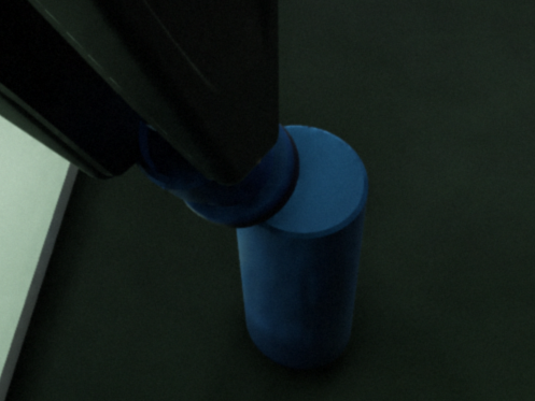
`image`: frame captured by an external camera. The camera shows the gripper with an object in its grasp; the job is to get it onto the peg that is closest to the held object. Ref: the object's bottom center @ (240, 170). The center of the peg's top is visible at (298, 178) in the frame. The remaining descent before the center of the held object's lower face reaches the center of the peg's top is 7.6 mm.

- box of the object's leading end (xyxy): [185, 113, 301, 229]
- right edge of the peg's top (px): (368, 178)
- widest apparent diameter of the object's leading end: 121 px
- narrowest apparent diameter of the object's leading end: 111 px
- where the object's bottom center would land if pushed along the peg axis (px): (243, 199)

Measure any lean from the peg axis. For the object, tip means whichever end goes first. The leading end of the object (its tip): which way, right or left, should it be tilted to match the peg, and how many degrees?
Left, 21°

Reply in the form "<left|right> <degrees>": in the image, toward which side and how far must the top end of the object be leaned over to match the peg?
right 21

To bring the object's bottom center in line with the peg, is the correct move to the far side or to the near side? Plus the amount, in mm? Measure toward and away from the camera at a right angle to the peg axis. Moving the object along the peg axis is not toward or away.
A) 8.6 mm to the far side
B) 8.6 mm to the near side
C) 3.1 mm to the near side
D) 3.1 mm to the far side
D

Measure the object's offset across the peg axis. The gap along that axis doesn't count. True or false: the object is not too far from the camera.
True

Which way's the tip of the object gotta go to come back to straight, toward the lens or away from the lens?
Toward

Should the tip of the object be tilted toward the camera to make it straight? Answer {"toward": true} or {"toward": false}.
{"toward": true}

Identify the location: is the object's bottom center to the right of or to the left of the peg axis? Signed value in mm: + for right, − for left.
-6.5

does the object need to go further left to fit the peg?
no
